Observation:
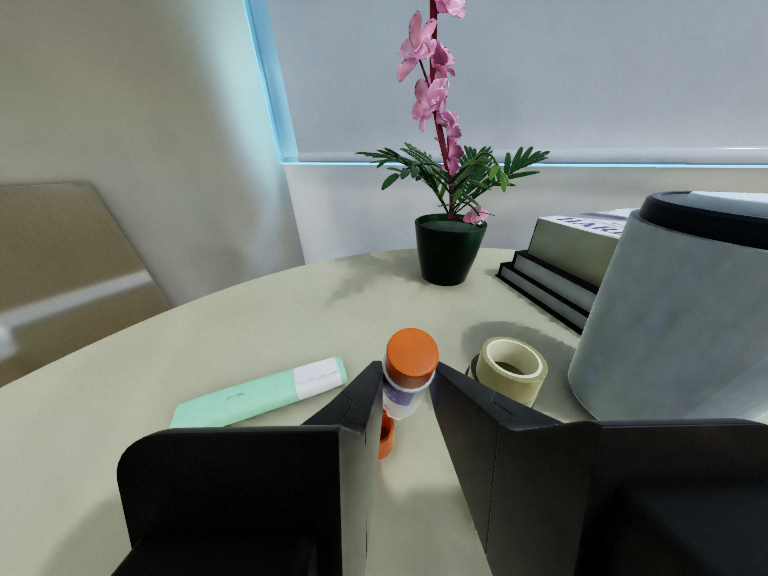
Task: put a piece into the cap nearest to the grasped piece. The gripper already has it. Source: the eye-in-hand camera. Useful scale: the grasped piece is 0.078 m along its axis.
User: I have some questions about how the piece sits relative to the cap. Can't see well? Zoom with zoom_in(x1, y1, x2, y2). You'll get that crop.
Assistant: zoom_in(310, 300, 470, 460)
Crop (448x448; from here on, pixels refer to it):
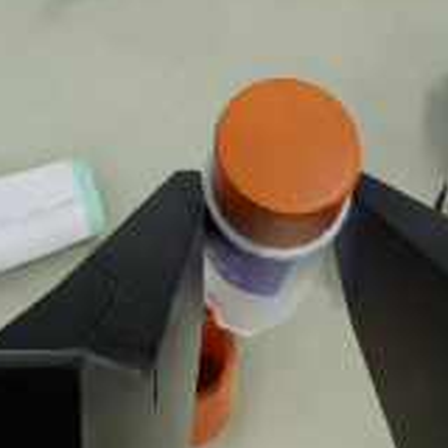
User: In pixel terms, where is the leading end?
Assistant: (244, 292)
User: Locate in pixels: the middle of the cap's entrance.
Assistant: (185, 349)
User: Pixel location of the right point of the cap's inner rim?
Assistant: (229, 349)
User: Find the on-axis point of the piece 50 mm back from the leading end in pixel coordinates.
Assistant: (266, 215)
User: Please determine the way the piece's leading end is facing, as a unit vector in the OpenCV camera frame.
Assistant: [-0.03, 0.63, 0.78]
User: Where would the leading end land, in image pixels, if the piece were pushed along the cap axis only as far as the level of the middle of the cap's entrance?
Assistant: (243, 314)
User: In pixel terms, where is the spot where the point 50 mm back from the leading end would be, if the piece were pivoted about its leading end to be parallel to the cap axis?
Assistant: (249, 120)
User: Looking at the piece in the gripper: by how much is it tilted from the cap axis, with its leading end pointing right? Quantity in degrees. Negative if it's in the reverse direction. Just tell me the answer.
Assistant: -2
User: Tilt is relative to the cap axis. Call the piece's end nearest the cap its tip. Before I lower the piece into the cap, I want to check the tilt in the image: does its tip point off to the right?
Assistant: No
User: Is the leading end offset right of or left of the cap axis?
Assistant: right
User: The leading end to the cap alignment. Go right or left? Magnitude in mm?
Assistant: left, 12.7 mm
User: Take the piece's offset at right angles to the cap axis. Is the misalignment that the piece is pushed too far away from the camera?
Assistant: Yes
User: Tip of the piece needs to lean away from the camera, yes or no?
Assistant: No
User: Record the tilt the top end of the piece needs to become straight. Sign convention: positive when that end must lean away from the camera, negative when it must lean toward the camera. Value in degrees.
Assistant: 21°
